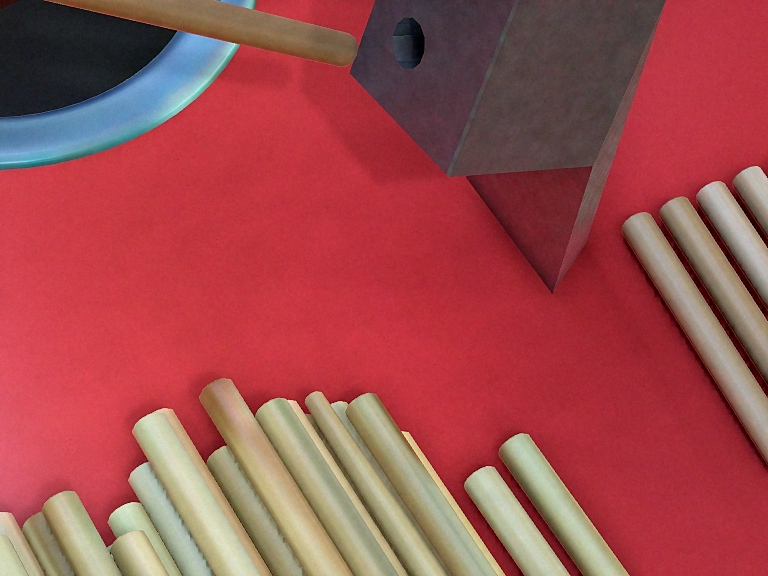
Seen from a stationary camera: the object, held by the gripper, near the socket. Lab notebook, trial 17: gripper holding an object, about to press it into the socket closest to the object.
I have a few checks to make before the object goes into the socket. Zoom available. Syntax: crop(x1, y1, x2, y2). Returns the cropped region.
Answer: crop(210, 0, 470, 260)
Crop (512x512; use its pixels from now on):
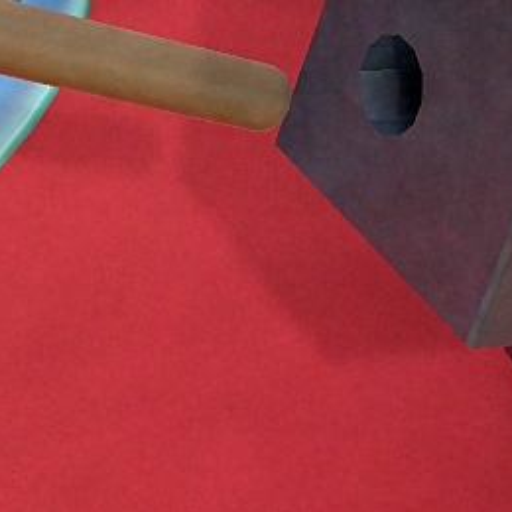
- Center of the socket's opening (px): (390, 85)
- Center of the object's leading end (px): (265, 99)
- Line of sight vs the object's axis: 35 deg
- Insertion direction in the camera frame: [0.79, -0.09, 0.60]
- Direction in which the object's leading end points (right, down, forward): [0.55, 0.04, 0.83]
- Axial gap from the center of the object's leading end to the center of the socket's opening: 9 mm
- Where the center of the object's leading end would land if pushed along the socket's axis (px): (335, 97)
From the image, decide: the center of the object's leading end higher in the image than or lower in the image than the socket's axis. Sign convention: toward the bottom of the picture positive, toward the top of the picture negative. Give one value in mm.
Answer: +1
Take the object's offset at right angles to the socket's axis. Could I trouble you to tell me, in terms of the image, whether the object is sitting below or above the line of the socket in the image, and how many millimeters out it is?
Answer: Below, 1 mm
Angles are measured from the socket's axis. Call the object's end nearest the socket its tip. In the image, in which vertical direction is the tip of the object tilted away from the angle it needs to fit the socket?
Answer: Down
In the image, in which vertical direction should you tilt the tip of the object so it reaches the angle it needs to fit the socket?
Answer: Up
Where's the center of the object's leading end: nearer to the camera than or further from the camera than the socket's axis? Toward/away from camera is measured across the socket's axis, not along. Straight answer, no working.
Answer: Further
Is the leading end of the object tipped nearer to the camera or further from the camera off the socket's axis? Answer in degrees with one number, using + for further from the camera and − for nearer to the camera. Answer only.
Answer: +19
